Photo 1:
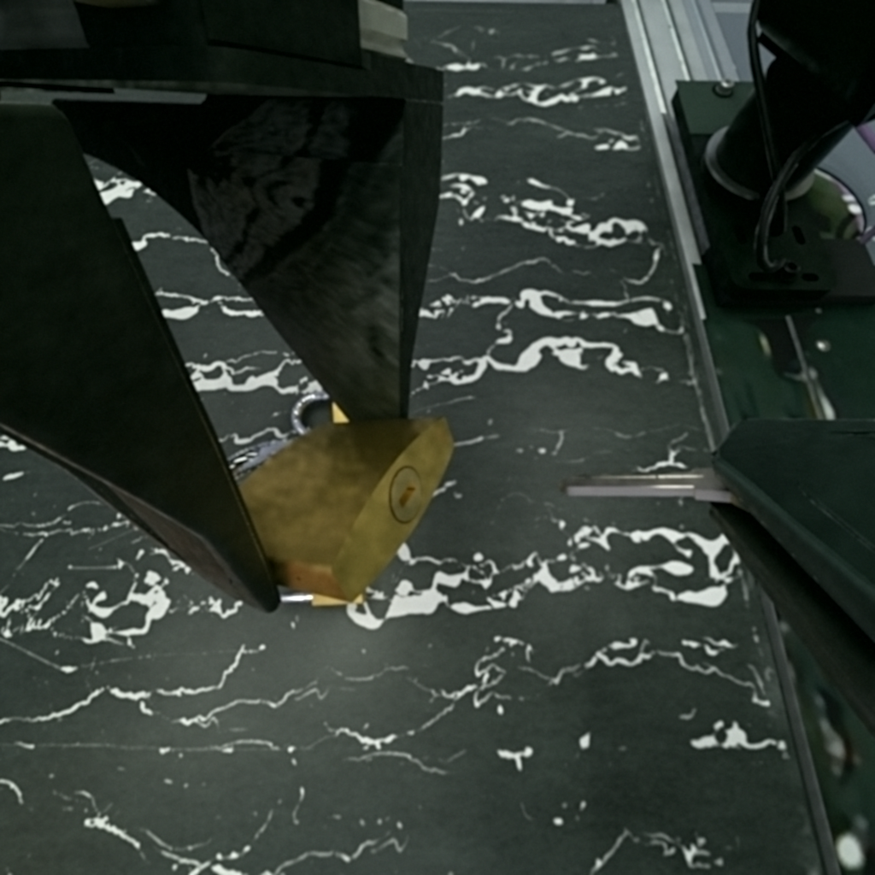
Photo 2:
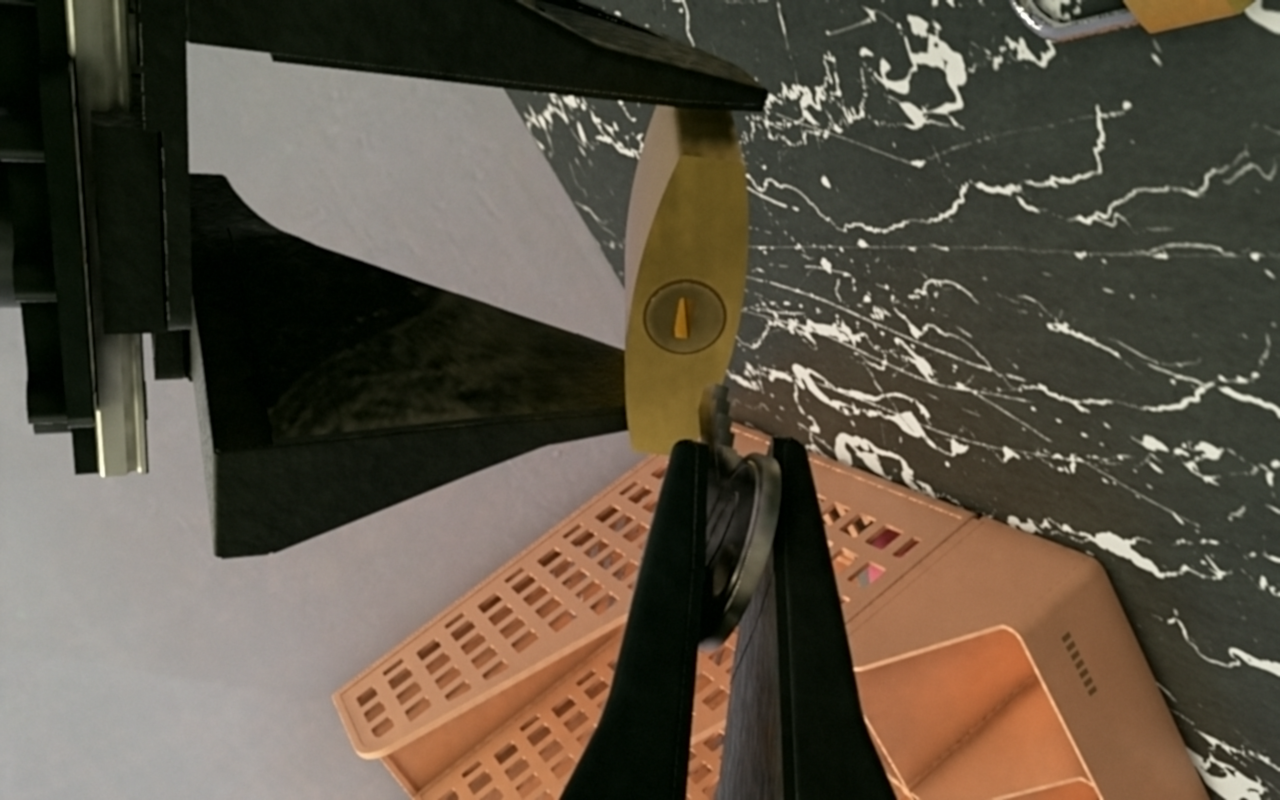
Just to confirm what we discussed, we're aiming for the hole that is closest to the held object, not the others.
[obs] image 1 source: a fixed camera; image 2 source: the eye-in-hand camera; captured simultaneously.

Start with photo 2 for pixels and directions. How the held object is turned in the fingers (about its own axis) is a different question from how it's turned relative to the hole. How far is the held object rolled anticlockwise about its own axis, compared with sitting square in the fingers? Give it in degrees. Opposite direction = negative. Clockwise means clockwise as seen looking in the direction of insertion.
-12
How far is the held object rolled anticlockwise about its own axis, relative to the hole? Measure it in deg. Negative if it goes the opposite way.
-11
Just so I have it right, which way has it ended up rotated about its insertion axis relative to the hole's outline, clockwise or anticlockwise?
Clockwise
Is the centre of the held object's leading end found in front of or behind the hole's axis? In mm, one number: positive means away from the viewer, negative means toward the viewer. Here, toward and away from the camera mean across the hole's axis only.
-4.9
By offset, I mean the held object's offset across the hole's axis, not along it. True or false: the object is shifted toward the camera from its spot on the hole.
True
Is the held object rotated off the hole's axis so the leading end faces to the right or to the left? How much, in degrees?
0°
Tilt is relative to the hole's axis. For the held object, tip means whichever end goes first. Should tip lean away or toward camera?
toward
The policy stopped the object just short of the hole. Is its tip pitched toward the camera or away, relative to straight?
Its tip is pitched away from the camera.
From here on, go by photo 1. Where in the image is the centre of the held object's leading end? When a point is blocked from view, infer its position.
(560, 486)
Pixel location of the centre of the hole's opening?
(407, 494)
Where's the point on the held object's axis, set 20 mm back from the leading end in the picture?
(688, 485)
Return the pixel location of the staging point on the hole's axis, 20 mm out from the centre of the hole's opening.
(498, 499)
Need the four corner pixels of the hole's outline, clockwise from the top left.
(412, 480), (415, 488), (402, 509), (398, 500)
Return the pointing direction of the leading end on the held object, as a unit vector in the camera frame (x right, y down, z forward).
[-0.88, 0.06, 0.47]
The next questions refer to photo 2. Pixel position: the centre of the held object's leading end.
(710, 392)
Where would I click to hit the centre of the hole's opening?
(684, 318)
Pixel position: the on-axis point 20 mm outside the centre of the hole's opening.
(692, 388)
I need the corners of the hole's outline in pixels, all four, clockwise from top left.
(679, 297), (696, 299), (689, 338), (673, 336)
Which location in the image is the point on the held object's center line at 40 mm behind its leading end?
(733, 600)
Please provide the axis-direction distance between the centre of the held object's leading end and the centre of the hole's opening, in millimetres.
30.1 mm
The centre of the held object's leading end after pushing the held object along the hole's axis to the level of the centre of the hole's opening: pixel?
(696, 284)
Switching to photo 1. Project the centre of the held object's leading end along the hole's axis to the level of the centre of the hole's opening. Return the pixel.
(419, 481)
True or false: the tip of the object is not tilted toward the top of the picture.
True
